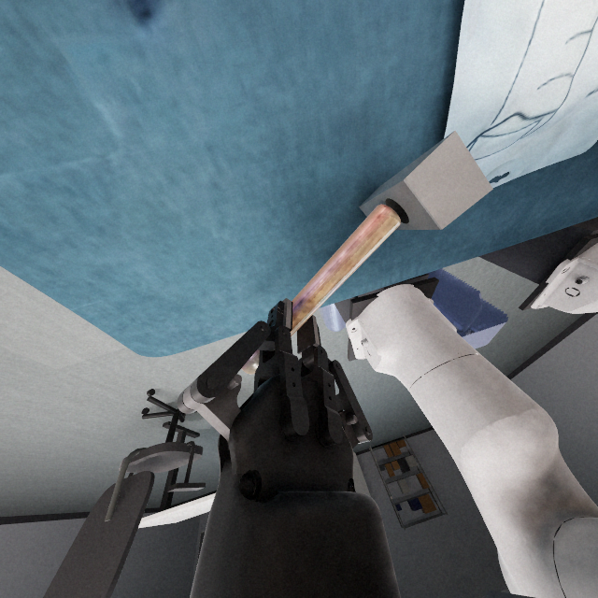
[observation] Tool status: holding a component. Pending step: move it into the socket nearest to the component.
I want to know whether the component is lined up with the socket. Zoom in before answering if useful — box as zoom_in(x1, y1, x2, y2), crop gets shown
zoom_in(310, 190, 430, 310)
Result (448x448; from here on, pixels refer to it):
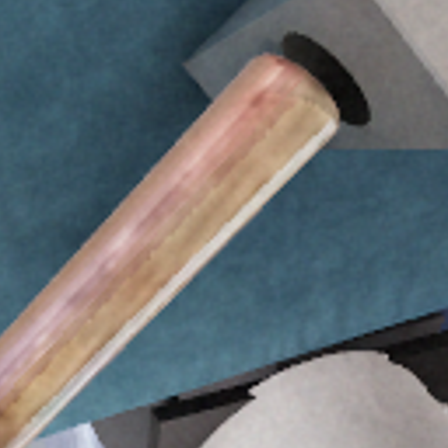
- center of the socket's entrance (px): (324, 80)
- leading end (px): (299, 89)
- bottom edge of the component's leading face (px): (340, 125)
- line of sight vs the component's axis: 72°
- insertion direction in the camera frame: [0.70, -0.64, -0.32]
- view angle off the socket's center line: 73°
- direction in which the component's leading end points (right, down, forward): [0.65, -0.71, -0.28]
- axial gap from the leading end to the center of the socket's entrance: 4.7 mm
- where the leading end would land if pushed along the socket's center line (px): (318, 72)

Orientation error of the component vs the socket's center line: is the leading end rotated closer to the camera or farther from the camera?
farther

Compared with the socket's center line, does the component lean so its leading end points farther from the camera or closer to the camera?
farther

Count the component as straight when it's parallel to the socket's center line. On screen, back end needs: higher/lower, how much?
Higher, 5°

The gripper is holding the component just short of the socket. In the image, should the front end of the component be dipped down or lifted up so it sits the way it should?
down
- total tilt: 6°
